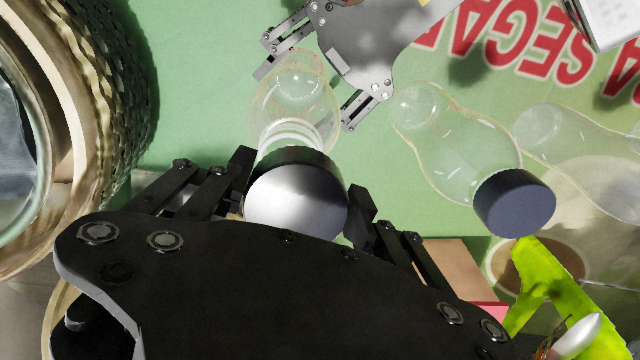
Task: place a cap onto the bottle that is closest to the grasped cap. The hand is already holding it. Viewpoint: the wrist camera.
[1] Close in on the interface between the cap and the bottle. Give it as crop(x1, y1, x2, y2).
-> crop(190, 70, 390, 270)
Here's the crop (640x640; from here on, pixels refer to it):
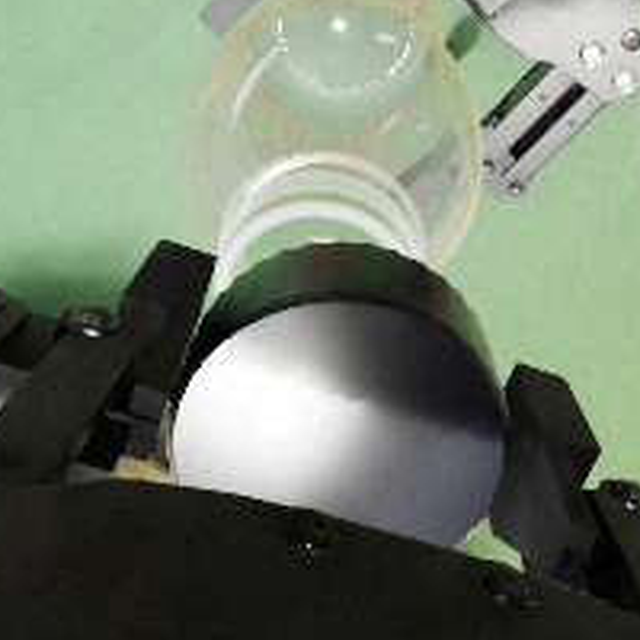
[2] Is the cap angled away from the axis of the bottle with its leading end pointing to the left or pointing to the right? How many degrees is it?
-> left, 1°
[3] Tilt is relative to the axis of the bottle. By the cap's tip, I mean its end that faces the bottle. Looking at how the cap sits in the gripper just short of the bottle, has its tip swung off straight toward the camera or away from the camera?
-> Its tip has swung 5° away from the camera.
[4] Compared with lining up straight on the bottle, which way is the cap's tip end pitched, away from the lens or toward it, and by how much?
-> Away from the lens, 5°
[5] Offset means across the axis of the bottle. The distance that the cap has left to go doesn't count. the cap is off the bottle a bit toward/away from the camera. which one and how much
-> toward, 4 mm
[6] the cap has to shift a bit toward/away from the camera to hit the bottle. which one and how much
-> away, 4 mm
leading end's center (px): (342, 386)
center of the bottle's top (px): (317, 302)
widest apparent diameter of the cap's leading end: 307 px
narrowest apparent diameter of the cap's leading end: 273 px
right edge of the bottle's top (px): (421, 310)
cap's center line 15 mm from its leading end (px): (340, 443)
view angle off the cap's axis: 27°
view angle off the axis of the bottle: 27°
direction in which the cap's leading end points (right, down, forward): [-0.06, -0.42, 0.91]
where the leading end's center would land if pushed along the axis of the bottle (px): (347, 281)
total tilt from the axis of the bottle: 6°
